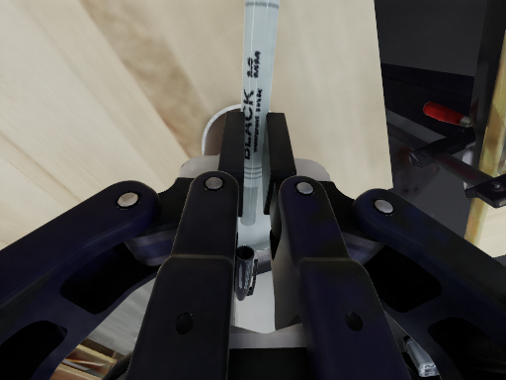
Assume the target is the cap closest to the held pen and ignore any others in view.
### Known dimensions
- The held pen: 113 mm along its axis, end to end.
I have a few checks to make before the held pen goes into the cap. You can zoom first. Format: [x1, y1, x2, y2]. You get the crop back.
[180, 150, 310, 280]
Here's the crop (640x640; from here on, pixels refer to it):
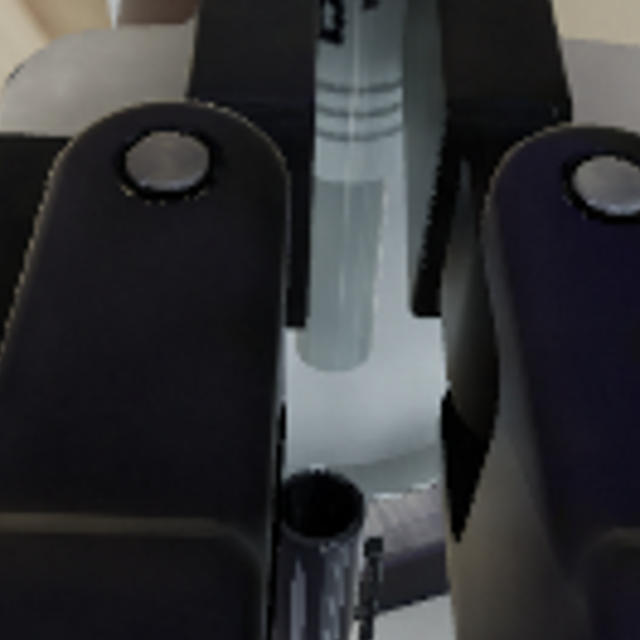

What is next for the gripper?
It's lined up and straight, so guide it straight in.

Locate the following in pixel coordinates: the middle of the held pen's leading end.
(333, 345)

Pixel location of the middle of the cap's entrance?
(318, 505)

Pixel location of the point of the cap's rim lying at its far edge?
(321, 474)

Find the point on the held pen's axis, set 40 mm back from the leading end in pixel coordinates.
(354, 27)

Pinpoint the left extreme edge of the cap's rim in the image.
(278, 502)

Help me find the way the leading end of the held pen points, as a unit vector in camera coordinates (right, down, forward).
[-0.06, 0.82, 0.57]

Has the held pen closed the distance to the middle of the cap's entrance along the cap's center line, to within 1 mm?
no

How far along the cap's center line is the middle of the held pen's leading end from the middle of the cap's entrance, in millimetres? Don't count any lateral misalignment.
27 mm

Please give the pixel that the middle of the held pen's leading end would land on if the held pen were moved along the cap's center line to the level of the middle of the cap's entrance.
(319, 505)
